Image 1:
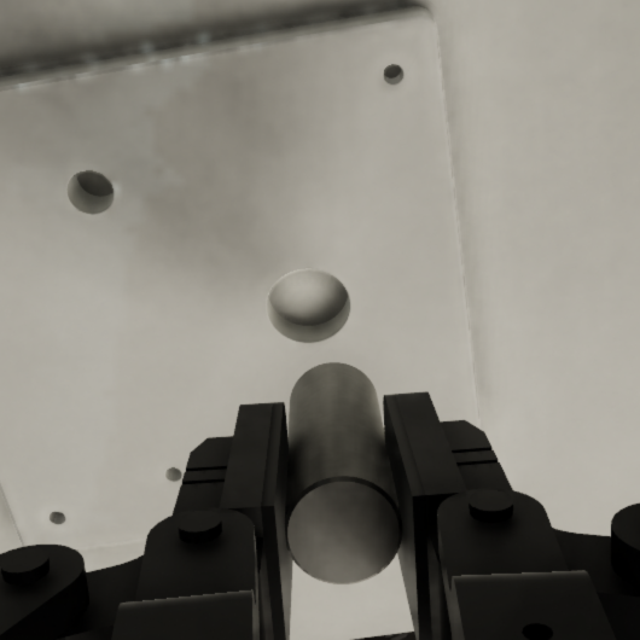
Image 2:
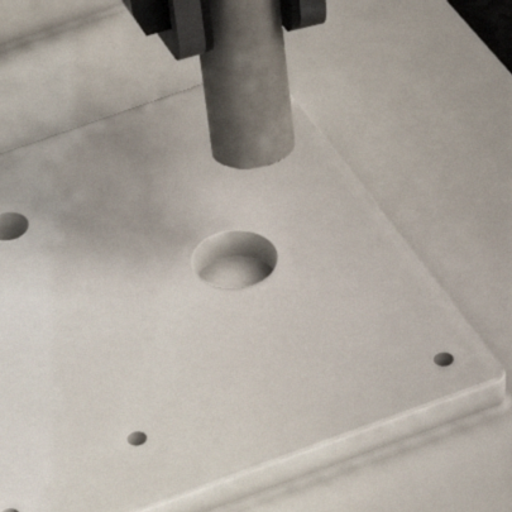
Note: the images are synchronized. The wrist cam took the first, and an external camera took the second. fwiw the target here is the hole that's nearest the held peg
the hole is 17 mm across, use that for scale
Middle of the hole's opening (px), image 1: [308, 306]
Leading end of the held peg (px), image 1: [333, 403]
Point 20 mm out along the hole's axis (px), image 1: [308, 356]
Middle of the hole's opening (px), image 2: [234, 258]
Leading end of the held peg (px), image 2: [253, 150]
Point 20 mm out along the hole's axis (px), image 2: [229, 184]
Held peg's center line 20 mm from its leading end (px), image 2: [242, 57]
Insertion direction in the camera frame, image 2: [0.15, 0.67, 0.72]
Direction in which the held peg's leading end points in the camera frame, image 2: [0.19, 0.82, 0.55]
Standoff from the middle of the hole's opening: 31 mm
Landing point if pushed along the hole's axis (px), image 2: [260, 265]
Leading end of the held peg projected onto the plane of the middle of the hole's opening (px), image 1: [330, 322]
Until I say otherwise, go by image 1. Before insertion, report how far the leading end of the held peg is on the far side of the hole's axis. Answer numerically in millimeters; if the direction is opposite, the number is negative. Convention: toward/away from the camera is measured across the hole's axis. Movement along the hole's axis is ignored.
+4
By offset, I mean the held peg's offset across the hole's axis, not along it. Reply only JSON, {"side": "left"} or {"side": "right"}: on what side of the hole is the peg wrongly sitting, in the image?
{"side": "right"}
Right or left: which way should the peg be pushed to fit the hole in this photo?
It should be pushed to the left.
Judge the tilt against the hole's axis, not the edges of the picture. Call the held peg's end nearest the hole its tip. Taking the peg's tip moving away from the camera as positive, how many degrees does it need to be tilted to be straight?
-13°
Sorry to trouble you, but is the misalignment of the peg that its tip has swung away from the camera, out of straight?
Yes
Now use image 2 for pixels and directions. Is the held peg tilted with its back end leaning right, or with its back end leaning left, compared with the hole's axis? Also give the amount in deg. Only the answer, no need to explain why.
3° left
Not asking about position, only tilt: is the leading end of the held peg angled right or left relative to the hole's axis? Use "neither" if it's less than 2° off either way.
Right
